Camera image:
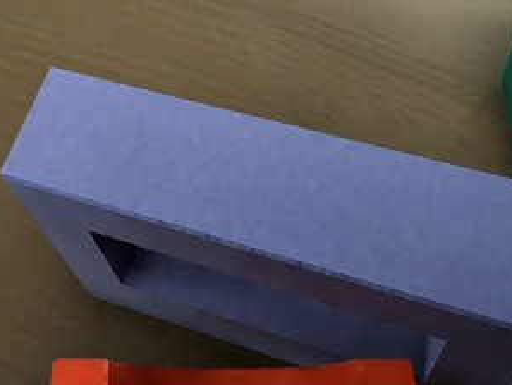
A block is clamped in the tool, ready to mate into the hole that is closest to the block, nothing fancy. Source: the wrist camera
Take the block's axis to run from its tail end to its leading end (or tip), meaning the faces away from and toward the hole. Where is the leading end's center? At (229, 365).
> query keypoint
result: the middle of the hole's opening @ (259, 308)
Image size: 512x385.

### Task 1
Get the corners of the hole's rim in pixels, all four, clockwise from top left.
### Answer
(88, 230), (447, 341), (424, 382), (121, 283)
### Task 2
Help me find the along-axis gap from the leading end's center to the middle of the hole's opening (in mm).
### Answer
11.2
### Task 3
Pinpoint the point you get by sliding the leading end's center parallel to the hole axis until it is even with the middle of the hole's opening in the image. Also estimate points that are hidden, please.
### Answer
(245, 300)
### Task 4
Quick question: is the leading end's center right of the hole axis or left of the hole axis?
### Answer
left
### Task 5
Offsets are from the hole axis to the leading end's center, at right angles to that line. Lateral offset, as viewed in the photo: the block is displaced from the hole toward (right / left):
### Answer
Left
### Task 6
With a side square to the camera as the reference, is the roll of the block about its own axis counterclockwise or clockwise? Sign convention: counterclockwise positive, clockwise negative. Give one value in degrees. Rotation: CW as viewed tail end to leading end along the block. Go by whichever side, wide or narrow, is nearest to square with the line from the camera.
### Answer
-1
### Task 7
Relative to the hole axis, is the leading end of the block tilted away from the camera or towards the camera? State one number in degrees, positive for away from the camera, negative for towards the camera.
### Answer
-4
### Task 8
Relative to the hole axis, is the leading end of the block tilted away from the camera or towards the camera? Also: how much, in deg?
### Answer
4° towards
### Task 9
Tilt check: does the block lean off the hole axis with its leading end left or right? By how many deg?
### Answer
17° left
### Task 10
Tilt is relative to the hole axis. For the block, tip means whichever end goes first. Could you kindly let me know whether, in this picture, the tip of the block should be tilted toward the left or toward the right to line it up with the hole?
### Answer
The tip should be tilted toward the right.
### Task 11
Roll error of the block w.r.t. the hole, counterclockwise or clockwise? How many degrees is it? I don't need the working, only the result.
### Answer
6° clockwise
